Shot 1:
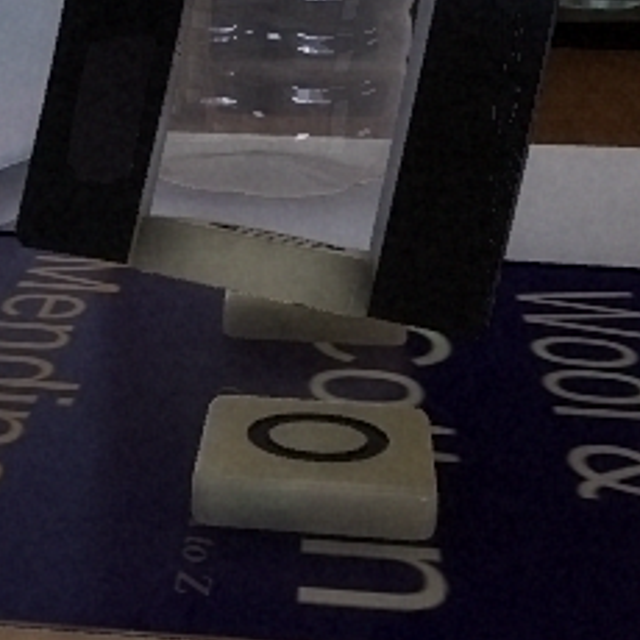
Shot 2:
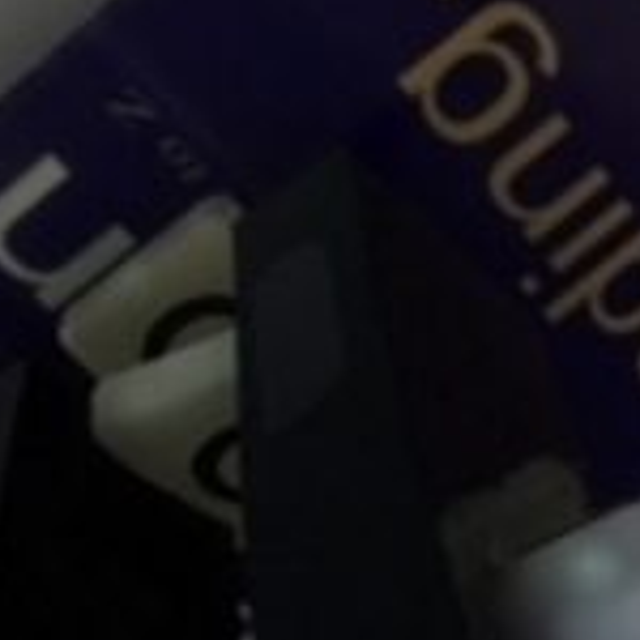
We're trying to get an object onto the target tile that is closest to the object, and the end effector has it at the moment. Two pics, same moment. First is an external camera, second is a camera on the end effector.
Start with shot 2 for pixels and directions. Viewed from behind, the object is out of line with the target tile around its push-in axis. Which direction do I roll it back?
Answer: Counterclockwise
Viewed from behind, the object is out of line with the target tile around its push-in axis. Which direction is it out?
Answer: Clockwise
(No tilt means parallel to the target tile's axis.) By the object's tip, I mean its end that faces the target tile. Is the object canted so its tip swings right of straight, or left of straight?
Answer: Left
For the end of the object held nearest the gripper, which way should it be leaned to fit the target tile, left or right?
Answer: left
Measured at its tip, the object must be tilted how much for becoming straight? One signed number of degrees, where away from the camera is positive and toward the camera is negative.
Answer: +15°
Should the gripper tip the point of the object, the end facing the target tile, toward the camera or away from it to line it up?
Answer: Away from it
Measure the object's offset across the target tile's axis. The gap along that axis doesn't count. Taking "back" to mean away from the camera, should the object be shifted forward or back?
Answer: back
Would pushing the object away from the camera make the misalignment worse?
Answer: No
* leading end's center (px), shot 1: (267, 289)
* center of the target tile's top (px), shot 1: (317, 437)
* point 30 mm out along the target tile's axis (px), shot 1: (337, 78)
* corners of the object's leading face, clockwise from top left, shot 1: (120, 267), (188, 264), (400, 309), (359, 318)
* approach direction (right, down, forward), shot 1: [-0.03, 0.96, 0.27]
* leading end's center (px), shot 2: (271, 415)
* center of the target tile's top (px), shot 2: (210, 352)
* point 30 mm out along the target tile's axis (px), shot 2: (210, 617)
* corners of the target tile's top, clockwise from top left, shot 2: (47, 339), (219, 204), (371, 358), (203, 476)
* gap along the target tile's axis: 12 mm
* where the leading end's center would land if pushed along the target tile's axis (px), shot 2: (263, 330)
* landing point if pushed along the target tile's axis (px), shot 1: (260, 427)
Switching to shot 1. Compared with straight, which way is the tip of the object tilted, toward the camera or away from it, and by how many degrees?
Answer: Toward the camera, 13°
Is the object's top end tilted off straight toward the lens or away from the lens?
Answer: Away from the lens, 13 degrees.
